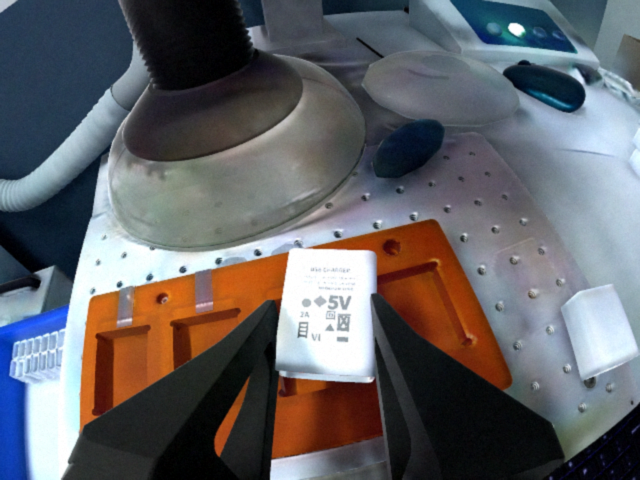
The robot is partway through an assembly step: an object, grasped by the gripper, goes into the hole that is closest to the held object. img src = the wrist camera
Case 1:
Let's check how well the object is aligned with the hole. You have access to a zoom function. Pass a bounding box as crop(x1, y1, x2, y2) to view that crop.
crop(220, 150, 510, 440)
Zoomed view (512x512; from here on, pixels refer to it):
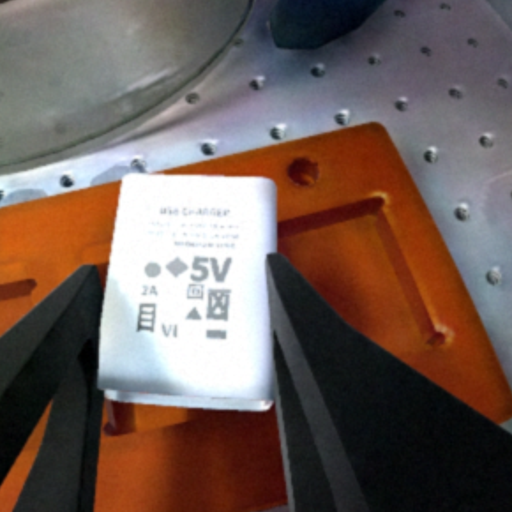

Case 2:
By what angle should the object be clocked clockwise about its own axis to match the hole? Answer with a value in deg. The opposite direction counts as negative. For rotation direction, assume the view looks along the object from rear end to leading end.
-18

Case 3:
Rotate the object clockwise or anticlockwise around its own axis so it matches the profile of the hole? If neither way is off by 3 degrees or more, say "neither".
anticlockwise

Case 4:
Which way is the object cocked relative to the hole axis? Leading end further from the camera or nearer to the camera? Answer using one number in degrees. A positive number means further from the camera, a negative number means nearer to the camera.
6

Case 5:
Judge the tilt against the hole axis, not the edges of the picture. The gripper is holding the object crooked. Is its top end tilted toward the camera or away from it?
toward

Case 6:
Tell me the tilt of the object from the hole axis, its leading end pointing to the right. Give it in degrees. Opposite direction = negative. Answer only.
2
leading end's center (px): (196, 308)
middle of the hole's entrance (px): (162, 333)
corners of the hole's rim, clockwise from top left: (76, 267), (214, 236), (262, 403), (104, 439)
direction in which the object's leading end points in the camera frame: [0.09, 0.49, 0.86]
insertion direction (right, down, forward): [0.08, 0.59, 0.80]
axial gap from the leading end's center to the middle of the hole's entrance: 14.5 mm
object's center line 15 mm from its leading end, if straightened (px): (193, 281)
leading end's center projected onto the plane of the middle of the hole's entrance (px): (199, 328)
